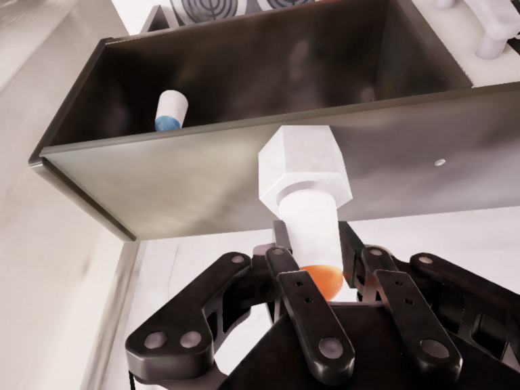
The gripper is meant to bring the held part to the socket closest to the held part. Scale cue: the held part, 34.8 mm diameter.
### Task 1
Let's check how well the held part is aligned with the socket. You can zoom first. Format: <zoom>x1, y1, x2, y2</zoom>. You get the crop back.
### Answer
<zoom>190, 120, 400, 330</zoom>
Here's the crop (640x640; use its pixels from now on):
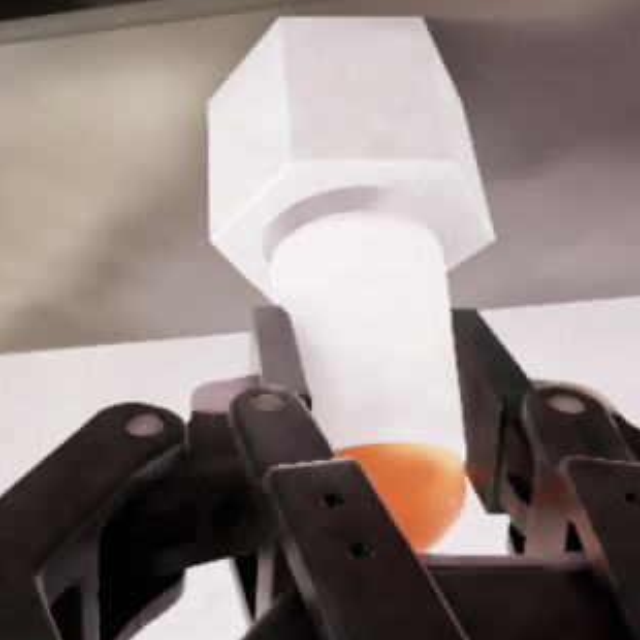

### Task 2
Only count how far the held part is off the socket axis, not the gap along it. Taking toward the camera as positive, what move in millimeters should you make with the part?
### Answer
-7 mm

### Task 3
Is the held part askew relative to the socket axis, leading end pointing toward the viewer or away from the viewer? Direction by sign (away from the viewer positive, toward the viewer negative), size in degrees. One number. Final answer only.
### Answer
-1

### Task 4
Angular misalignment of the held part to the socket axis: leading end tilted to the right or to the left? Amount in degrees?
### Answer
0°
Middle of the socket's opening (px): (353, 242)
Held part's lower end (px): (354, 252)
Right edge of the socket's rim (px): (446, 230)
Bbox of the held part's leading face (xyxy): [273, 206, 436, 292]
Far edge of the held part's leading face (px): (359, 292)
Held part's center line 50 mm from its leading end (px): (384, 495)
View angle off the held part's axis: 58°
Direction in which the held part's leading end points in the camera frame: [-0.01, -0.83, 0.56]
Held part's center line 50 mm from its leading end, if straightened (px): (385, 494)
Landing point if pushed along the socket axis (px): (350, 223)
